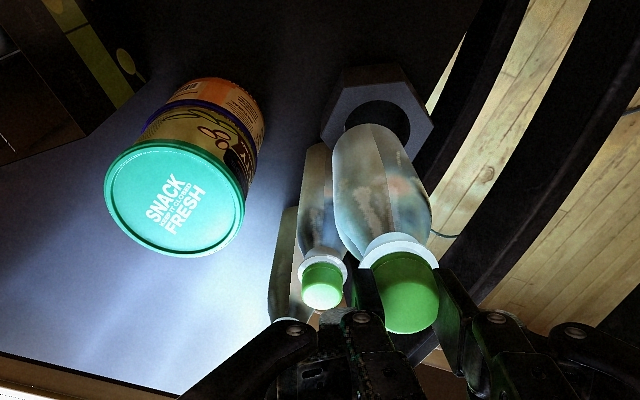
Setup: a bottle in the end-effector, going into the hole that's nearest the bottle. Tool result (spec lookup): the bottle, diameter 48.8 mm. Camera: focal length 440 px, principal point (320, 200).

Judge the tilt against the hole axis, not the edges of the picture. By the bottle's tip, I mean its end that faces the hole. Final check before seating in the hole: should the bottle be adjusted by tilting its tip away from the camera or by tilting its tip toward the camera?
It should be adjusted by tilting its tip 9° toward the camera.
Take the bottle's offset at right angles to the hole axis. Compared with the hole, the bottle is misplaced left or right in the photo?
Left
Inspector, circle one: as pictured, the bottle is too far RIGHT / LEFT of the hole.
Left
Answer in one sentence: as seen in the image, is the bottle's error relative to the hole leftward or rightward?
Its error is leftward.
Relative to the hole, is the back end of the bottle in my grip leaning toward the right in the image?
Yes
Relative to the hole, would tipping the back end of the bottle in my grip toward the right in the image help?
No
